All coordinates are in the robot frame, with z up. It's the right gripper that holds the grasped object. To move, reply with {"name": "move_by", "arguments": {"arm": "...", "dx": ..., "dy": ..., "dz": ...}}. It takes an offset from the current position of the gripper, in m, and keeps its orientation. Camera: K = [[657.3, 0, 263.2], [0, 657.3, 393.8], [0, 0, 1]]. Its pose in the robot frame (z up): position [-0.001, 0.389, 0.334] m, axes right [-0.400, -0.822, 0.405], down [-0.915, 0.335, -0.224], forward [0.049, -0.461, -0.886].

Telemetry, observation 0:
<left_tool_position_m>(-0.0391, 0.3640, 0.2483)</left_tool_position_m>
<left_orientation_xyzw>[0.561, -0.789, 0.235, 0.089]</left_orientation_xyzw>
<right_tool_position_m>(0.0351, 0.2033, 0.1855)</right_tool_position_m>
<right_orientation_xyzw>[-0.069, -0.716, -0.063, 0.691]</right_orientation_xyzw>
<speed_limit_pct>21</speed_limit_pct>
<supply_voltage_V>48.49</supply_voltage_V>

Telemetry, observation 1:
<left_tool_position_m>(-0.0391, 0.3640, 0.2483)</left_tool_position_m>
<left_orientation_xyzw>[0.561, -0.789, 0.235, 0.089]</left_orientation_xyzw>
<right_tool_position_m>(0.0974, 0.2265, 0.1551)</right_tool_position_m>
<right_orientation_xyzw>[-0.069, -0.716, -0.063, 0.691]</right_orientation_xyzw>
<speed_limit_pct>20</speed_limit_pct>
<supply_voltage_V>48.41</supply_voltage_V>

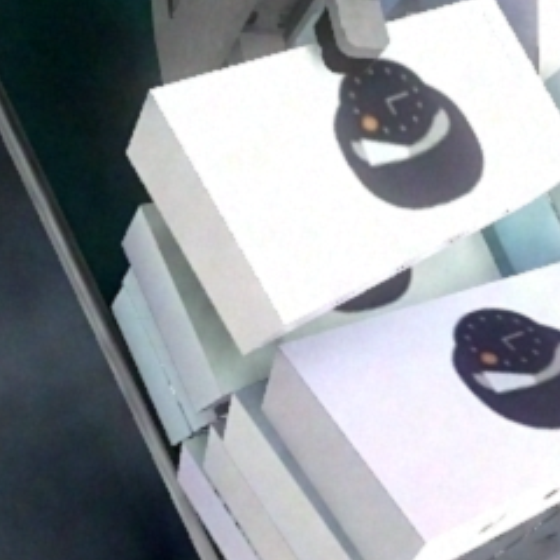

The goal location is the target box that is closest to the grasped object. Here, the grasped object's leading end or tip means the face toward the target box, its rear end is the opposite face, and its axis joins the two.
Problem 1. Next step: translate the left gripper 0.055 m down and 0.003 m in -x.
{"name": "move_by", "arguments": {"arm": "left", "dx": -0.0030, "dy": 0.0000, "dz": -0.0550}}

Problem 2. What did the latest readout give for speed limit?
20%

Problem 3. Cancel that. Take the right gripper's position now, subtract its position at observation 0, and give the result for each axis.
(0.0623, 0.0232, -0.0304)
